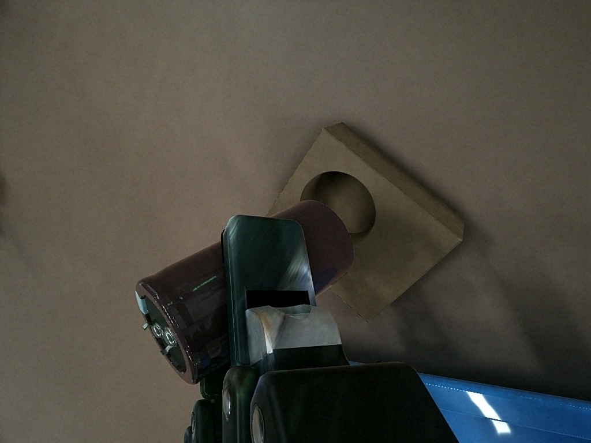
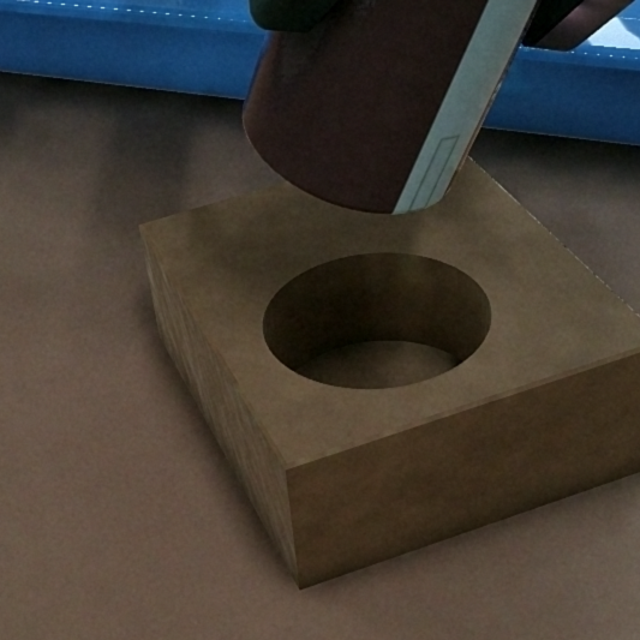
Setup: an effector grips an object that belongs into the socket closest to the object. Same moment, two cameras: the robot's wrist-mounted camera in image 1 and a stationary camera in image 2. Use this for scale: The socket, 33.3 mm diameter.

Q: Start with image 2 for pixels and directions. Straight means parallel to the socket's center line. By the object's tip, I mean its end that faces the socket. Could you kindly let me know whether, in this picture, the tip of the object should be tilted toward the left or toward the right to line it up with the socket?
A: The tip should be tilted toward the right.

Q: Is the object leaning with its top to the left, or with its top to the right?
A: Top to the right

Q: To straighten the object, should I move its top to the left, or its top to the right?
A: Top to the left

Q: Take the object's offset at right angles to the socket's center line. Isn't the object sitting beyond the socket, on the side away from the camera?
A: Yes

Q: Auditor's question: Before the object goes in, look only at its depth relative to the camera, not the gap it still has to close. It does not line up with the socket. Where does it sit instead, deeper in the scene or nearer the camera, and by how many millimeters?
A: Deeper in the scene, 4 mm

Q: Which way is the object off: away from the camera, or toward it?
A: away

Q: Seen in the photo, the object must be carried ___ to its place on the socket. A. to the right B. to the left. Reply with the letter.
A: A

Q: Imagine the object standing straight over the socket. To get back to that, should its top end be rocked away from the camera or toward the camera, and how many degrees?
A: Away from the camera, 5 degrees.
